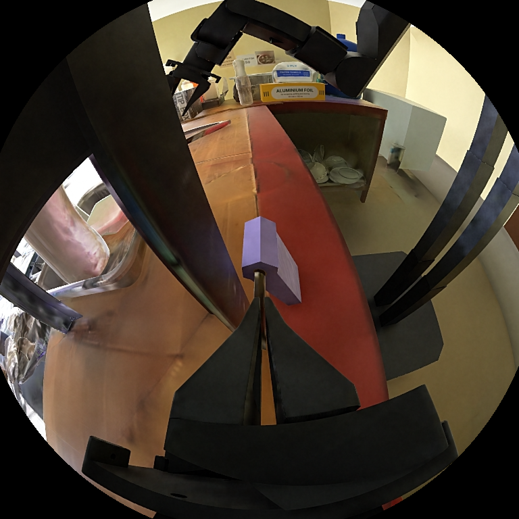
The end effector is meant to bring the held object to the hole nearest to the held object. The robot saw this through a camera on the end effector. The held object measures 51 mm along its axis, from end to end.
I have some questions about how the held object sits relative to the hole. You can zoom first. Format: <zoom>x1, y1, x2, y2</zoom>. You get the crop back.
<zoom>220, 240, 320, 340</zoom>
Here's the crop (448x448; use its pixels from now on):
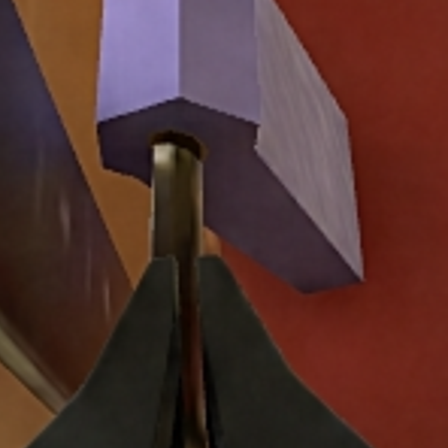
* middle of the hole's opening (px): (177, 147)
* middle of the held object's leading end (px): (177, 156)
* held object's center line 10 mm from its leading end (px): (176, 214)
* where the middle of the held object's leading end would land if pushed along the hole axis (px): (177, 140)
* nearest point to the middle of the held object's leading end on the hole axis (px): (177, 163)
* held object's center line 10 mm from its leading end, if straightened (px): (176, 215)
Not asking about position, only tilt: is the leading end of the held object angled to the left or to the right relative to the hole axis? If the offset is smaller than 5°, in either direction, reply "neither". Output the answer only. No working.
neither
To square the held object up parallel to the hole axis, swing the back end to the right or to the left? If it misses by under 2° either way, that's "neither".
neither
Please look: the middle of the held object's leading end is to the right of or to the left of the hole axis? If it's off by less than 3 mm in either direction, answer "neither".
neither
